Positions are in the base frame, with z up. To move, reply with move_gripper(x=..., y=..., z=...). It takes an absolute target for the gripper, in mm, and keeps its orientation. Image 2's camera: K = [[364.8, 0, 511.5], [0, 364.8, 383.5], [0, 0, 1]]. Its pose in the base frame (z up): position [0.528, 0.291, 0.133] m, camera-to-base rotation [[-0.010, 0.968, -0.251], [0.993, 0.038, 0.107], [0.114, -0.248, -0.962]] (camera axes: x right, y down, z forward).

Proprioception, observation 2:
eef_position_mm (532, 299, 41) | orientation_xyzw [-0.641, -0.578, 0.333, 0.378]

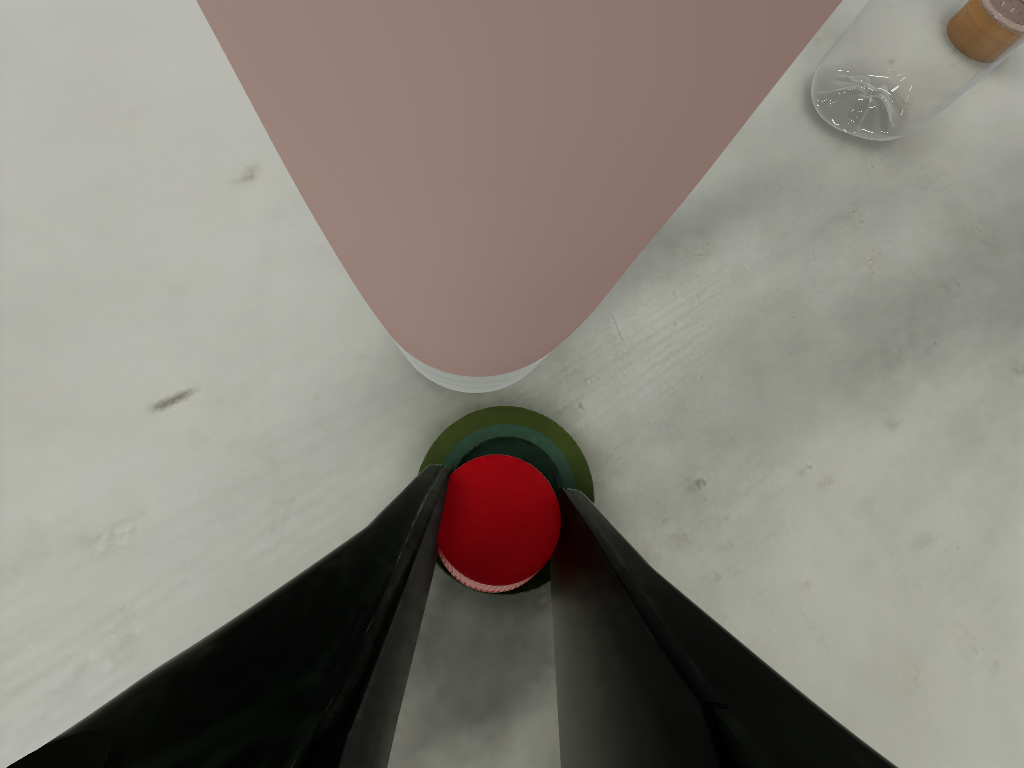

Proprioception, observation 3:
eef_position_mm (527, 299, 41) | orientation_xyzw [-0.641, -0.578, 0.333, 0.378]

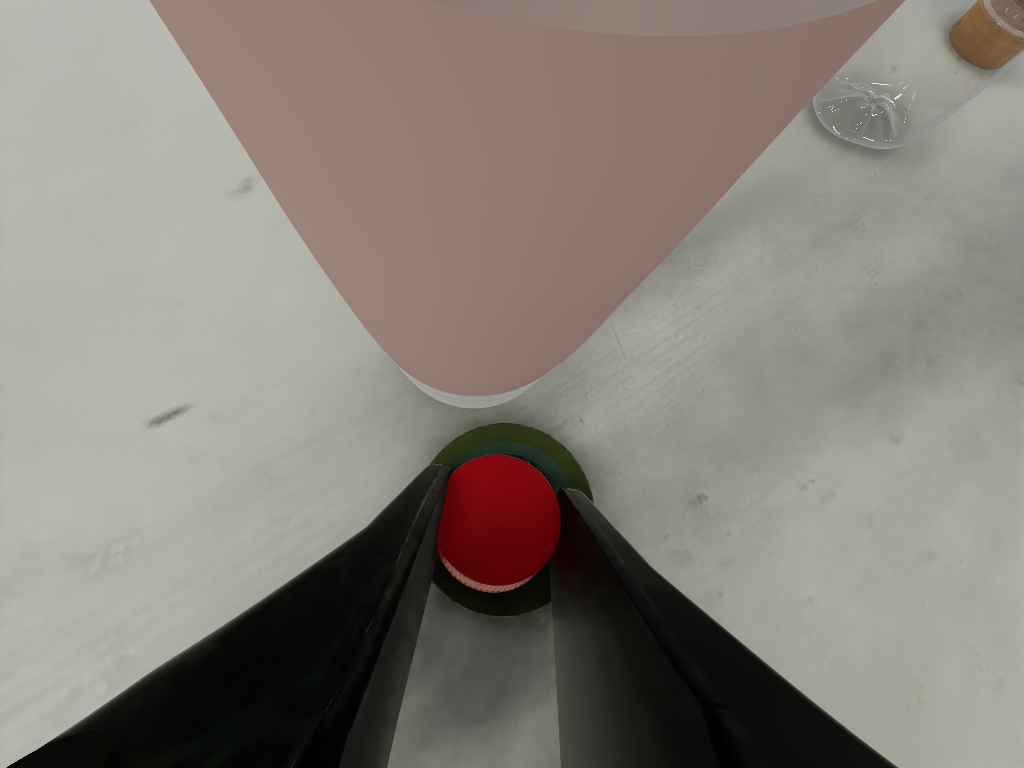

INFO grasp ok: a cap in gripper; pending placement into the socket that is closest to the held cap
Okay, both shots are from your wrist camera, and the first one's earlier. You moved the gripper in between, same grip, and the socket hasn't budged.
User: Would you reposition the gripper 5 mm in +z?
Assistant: move_gripper(x=527, y=299, z=46)
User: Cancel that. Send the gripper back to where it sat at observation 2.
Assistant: move_gripper(x=532, y=299, z=41)
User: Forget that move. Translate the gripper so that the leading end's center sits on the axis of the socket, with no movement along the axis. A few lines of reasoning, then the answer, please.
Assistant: Now at (527, 299, 41)
Move by (-2, 4, 0)
x: 527 - 2 = 525
y: 299 + 4 = 303
z: 41 + 0 = 41
Answer: move_gripper(x=525, y=303, z=41)
